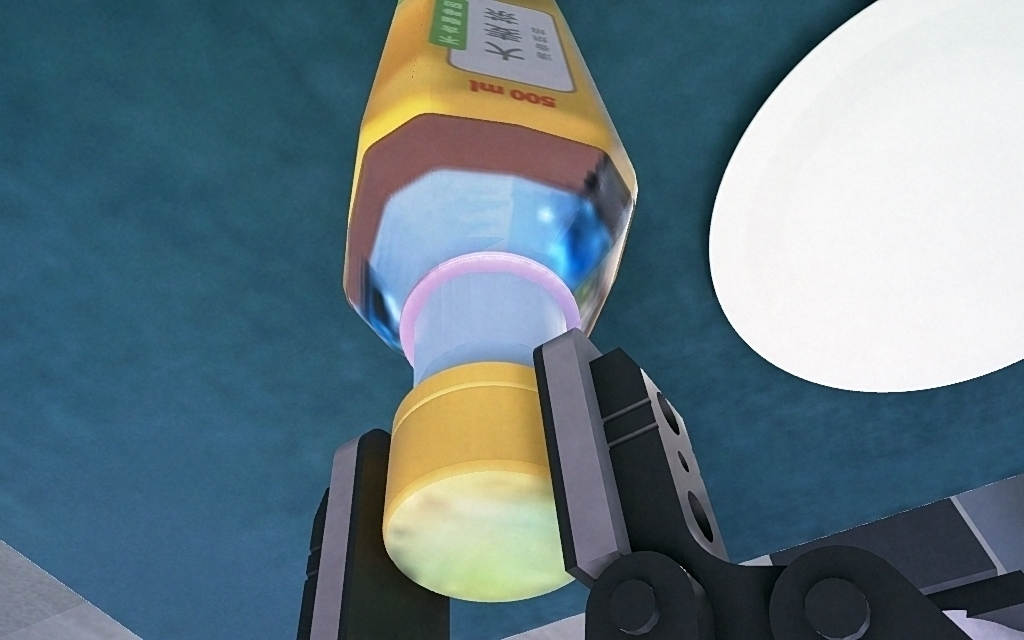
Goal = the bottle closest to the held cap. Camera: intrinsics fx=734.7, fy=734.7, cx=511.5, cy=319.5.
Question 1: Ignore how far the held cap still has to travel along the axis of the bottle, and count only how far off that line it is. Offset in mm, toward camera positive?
-2.1 mm

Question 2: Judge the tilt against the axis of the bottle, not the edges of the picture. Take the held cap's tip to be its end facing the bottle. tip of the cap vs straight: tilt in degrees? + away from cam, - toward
-2°

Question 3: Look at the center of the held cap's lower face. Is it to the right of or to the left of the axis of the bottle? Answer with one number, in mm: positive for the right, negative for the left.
-0.4
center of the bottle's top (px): [493, 403]
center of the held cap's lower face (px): [492, 434]
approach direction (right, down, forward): [-0.04, -0.58, 0.81]
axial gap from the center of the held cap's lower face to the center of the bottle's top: 5.0 mm
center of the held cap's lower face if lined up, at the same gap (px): [494, 424]
